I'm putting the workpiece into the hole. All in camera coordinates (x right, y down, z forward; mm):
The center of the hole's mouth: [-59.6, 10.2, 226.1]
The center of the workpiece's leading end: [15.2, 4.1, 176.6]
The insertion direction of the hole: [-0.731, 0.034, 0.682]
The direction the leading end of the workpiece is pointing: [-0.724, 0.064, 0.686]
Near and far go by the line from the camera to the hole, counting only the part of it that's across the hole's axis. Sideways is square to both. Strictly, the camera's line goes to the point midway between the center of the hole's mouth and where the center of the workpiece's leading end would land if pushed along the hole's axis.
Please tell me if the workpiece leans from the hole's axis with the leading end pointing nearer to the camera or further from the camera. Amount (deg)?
0 degrees

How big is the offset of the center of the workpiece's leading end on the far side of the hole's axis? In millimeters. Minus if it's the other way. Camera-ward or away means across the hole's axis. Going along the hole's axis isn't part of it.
15

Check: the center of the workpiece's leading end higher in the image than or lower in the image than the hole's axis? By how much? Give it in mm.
3 mm higher

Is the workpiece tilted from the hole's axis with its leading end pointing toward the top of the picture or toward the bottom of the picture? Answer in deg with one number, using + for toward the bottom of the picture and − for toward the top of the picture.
2
